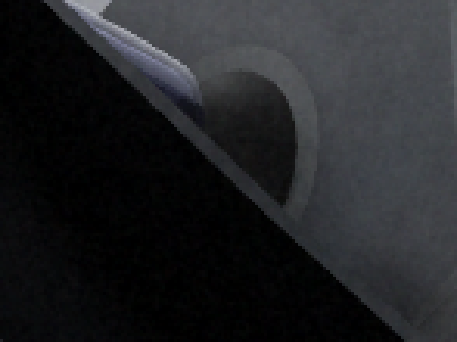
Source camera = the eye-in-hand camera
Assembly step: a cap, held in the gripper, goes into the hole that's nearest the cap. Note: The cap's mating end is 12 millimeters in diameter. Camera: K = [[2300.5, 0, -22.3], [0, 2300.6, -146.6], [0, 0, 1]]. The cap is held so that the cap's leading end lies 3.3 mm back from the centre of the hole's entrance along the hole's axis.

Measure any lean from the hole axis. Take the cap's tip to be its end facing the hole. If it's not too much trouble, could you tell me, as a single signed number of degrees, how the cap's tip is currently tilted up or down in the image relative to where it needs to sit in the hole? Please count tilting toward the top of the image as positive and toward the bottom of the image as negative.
-2°
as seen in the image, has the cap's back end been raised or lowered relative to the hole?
it's been raised.
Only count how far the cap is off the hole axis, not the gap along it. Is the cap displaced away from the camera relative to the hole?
Yes
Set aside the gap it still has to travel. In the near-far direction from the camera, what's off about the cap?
It's too far from the camera.
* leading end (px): (129, 150)
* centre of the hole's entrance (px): (213, 175)
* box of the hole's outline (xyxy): [135, 69, 297, 283]
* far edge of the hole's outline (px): (149, 146)
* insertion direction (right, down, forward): [0.75, 0.39, 0.53]
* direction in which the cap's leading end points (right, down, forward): [0.73, 0.43, 0.54]
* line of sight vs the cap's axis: 51°
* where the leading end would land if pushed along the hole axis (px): (169, 168)
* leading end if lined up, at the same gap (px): (172, 156)
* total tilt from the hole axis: 2°
